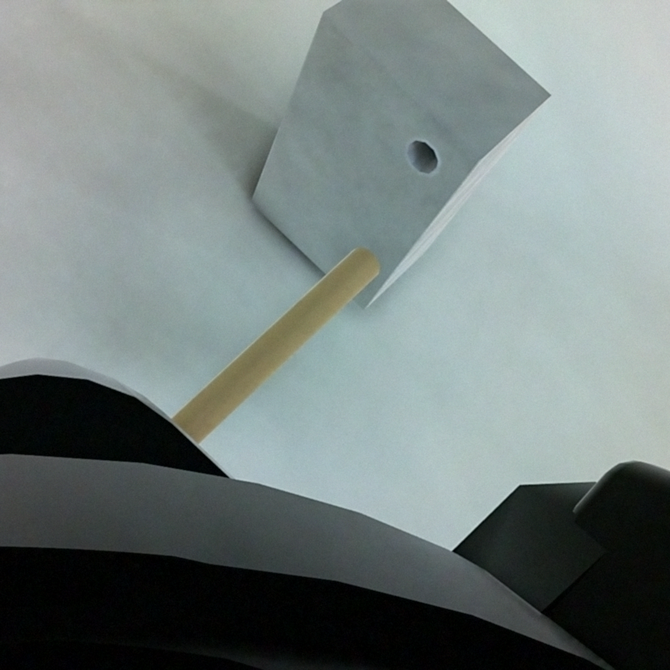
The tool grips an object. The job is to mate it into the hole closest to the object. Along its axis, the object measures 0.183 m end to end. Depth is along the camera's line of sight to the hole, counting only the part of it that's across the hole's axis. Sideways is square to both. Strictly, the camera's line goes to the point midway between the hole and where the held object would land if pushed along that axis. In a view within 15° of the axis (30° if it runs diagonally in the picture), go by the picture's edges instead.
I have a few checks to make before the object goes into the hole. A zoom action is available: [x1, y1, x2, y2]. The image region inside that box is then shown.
[180, 20, 530, 370]
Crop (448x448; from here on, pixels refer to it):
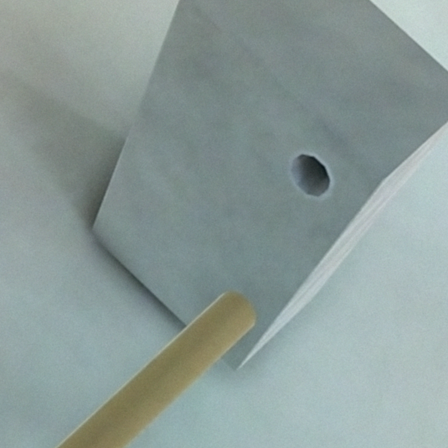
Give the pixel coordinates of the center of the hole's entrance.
[310, 175]
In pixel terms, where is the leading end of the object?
[237, 309]
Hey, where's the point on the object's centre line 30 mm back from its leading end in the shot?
[110, 429]
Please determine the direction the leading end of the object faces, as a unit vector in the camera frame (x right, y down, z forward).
[0.60, -0.59, 0.55]
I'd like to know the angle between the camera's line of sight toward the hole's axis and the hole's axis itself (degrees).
47 deg
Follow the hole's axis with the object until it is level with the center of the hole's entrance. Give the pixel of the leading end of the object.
[342, 214]
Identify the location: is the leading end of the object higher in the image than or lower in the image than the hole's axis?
Lower
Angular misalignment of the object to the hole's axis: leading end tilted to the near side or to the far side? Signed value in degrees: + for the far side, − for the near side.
3
